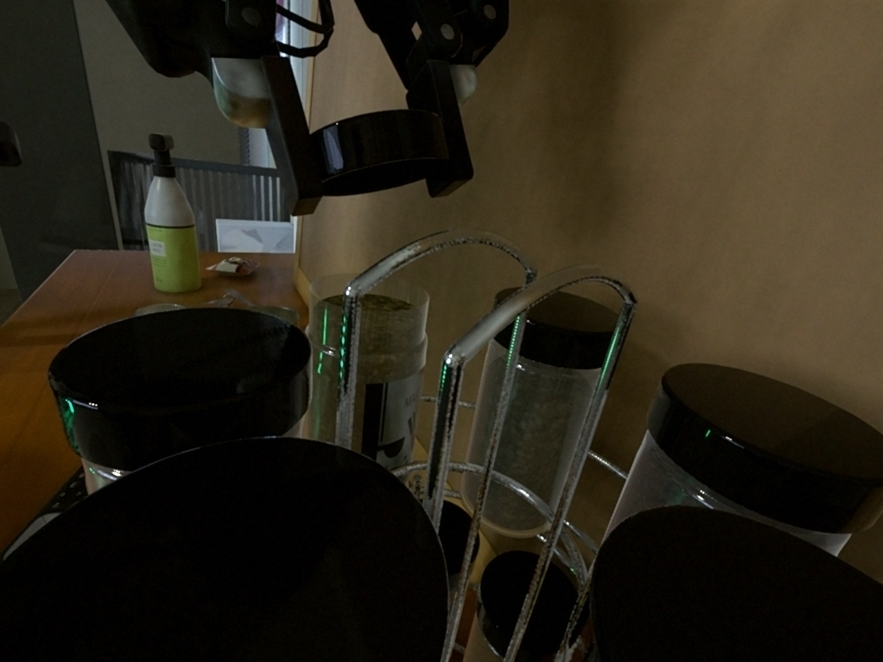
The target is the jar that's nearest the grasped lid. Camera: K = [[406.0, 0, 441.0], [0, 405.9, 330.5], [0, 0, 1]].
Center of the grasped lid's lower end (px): (382, 179)
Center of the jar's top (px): (369, 311)
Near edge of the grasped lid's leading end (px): (377, 163)
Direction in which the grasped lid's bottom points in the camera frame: [0.21, 0.96, 0.20]
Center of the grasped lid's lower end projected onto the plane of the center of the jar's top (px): (372, 305)
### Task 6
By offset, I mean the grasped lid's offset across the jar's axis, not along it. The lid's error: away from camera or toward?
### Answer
Away from the camera.
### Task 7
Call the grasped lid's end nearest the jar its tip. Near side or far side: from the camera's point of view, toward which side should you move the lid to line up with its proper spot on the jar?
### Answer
Near side
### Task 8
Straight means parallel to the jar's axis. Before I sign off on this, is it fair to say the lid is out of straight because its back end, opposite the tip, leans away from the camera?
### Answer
Yes
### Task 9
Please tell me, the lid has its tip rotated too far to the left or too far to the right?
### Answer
Too far to the right.
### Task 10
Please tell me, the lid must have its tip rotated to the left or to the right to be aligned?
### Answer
To the left.
